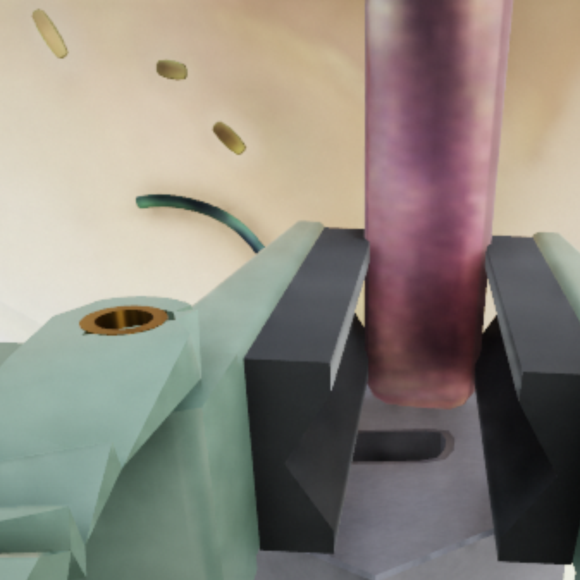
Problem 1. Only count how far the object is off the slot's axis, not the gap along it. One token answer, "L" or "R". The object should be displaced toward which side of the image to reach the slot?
L
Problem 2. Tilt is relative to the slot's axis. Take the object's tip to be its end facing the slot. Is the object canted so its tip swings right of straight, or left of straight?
Left
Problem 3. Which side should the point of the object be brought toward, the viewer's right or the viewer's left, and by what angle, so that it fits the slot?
The viewer's right, 4°
